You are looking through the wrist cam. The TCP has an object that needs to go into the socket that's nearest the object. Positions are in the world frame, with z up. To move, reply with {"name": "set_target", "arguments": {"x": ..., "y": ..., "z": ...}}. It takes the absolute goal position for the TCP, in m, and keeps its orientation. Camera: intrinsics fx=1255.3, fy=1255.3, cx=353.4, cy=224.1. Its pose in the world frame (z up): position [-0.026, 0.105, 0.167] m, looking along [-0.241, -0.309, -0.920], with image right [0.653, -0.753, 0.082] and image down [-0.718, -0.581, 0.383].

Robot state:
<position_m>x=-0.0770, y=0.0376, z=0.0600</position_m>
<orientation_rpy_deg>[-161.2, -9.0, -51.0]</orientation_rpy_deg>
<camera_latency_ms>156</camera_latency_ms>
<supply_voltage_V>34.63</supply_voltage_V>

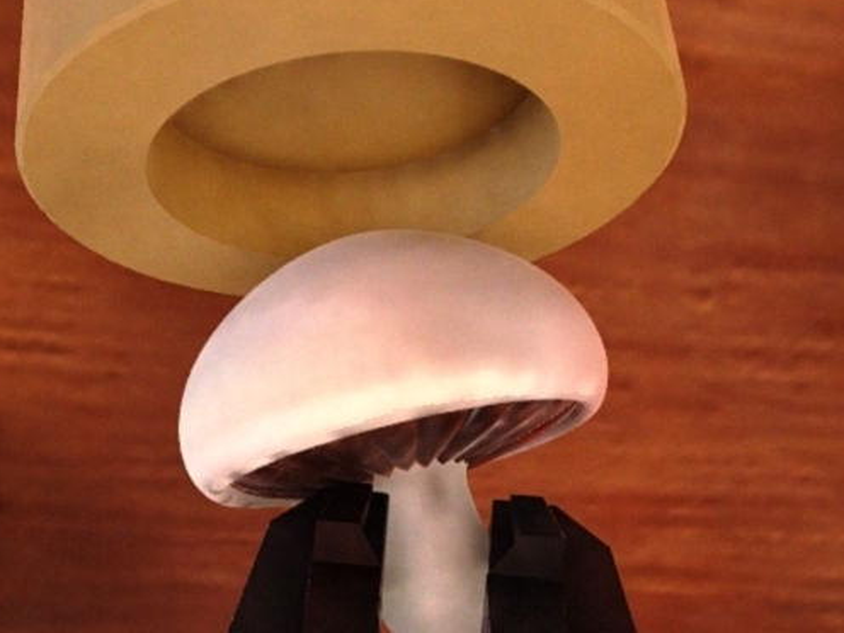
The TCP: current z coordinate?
0.0600 m
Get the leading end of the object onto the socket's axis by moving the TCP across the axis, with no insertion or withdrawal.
{"name": "set_target", "arguments": {"x": -0.0700, "y": 0.0445, "z": 0.0683}}
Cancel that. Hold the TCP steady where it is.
{"name": "set_target", "arguments": {"x": -0.0770, "y": 0.0376, "z": 0.0600}}
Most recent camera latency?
156 ms
